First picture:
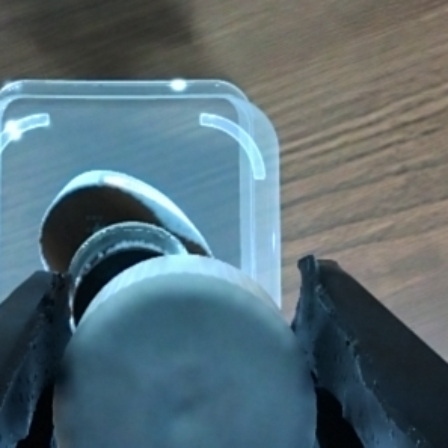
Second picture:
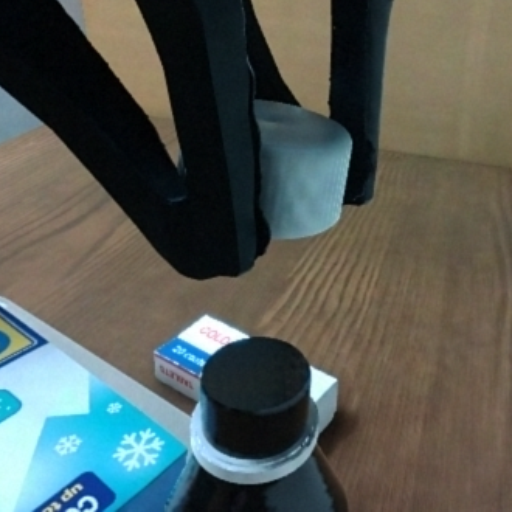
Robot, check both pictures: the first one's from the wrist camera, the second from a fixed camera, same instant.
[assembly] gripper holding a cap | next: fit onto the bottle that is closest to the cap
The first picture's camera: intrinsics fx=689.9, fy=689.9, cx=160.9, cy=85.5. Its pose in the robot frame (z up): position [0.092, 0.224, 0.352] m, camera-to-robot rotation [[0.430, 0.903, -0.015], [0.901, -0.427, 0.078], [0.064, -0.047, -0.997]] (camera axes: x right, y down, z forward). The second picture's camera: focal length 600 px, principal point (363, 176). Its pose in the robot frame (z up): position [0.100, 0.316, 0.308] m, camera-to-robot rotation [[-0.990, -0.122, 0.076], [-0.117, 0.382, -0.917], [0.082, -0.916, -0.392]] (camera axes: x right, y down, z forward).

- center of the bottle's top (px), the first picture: (134, 311)
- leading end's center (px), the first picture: (183, 370)
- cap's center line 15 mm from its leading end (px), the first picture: (184, 410)
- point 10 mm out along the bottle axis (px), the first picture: (135, 326)
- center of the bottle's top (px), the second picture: (256, 370)
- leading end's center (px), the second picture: (259, 200)
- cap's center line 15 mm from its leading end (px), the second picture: (270, 124)
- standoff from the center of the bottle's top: 46 mm
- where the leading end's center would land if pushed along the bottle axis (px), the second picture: (256, 393)
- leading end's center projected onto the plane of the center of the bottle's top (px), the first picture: (161, 286)
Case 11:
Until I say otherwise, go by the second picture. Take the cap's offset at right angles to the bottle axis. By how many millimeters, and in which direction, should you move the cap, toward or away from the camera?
7 mm away from the camera
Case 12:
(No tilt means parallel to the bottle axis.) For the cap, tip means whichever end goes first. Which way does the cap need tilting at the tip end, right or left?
Right
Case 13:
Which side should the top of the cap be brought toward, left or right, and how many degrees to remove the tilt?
Left, 6°
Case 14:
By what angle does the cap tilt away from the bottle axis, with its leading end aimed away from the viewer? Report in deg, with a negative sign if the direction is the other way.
-1
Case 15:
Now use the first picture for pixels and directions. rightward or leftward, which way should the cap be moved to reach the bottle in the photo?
leftward
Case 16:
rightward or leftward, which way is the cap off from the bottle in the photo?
rightward
